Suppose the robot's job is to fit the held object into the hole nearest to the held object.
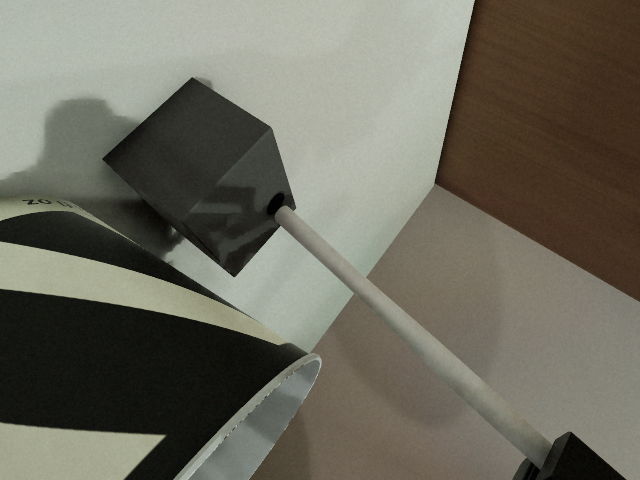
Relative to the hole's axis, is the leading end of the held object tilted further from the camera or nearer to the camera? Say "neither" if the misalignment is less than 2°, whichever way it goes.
further
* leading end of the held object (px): [281, 213]
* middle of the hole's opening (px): [275, 204]
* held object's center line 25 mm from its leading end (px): [323, 252]
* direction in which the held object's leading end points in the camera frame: [-0.67, -0.61, 0.42]
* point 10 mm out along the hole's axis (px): [294, 217]
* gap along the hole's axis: 5.0 mm
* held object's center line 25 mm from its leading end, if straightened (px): [330, 248]
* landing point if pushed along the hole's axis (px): [272, 207]
